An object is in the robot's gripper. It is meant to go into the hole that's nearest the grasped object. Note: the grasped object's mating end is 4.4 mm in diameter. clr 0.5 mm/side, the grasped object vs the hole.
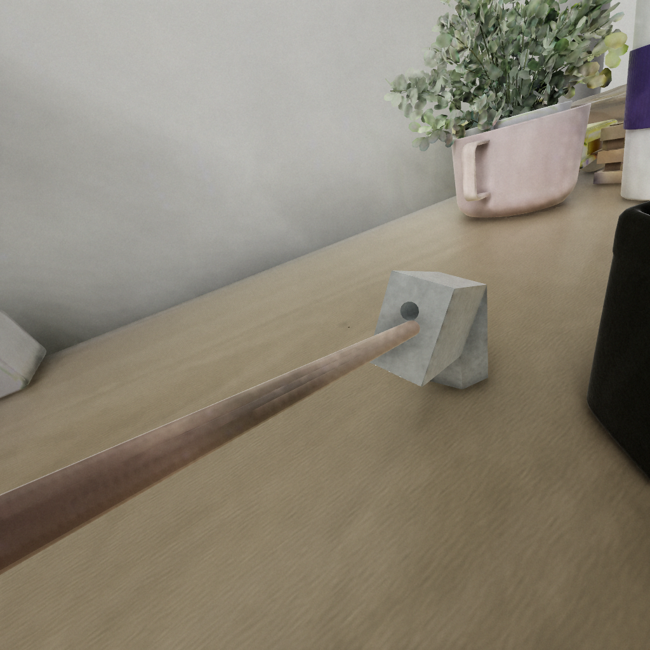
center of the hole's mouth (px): [409, 311]
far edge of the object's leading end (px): [406, 329]
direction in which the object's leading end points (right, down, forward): [0.61, -0.19, 0.77]
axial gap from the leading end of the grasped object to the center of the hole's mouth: 8 mm
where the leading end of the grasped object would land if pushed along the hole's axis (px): [424, 323]
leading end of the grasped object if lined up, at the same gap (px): [397, 314]
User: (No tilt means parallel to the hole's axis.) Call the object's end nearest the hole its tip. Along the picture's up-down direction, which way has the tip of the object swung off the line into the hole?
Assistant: Upward
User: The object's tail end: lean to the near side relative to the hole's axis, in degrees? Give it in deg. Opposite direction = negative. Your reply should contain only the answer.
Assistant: -3
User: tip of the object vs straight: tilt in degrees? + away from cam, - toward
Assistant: -3°
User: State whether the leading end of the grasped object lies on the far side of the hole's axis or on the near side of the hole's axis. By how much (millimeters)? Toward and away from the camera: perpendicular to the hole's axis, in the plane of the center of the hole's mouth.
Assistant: 3 mm to the near side
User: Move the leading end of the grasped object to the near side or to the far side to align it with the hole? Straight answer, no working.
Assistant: far side
